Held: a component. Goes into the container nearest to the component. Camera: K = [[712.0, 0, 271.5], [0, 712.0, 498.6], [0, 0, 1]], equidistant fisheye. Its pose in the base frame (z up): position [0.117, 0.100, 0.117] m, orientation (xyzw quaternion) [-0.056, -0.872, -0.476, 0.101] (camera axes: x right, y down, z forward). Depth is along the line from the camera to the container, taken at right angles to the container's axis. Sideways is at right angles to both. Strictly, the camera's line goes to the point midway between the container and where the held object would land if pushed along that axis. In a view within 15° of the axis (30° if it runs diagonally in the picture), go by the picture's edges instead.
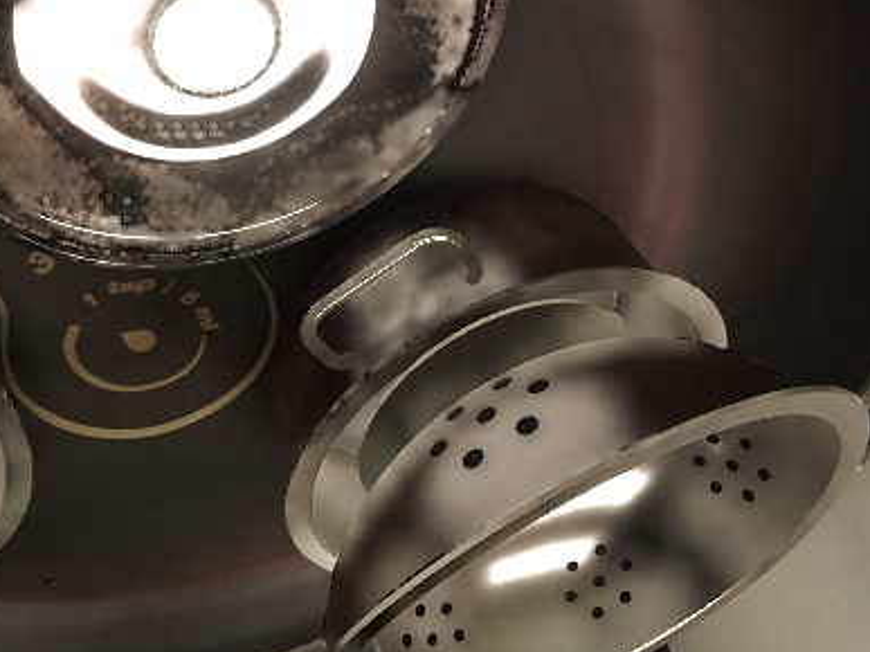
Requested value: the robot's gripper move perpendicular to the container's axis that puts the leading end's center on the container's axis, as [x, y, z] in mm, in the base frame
[-10.1, 17.0, 0.0]
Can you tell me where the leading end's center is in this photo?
(503, 419)
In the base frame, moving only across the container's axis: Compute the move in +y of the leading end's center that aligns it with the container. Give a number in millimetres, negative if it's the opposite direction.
17.0
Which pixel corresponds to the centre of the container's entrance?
(522, 460)
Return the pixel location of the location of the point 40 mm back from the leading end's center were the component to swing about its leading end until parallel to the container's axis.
(598, 617)
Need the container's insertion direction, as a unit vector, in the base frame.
[0.00, 0.00, -1.00]
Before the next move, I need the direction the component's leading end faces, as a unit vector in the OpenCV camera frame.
[-0.26, -0.80, 0.55]
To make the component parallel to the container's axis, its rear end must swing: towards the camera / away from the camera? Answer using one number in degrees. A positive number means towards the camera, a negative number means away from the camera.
0
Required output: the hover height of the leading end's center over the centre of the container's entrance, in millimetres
1.1 mm
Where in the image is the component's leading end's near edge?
(456, 332)
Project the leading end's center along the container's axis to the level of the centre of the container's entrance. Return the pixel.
(500, 415)
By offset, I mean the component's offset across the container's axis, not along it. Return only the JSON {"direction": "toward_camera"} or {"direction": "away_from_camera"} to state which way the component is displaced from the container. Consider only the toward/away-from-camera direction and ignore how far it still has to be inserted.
{"direction": "toward_camera"}
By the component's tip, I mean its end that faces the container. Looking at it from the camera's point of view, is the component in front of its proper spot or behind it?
front
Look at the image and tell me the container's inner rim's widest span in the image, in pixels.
434 px
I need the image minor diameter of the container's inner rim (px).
216 px
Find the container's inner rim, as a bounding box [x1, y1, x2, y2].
[310, 292, 707, 572]
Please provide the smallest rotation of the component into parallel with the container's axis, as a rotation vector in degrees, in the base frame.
[-2, 2, 0]
